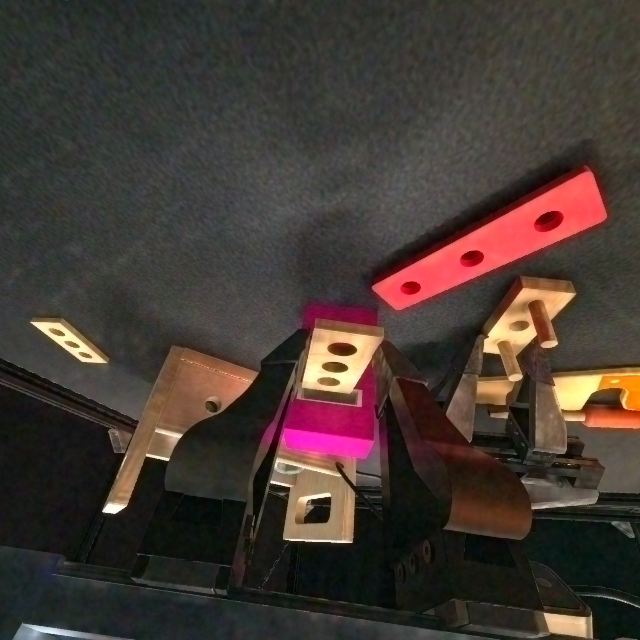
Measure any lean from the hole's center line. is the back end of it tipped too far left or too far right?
right

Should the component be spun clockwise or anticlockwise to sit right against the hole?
clockwise

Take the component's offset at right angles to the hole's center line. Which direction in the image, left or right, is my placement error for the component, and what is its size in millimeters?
Left, 2.4 mm

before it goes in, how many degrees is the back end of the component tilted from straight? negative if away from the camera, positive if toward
+4°

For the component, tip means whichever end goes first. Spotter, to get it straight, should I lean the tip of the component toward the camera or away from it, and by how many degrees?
Toward the camera, 4°

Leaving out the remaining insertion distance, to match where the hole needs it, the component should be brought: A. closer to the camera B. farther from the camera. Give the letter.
A
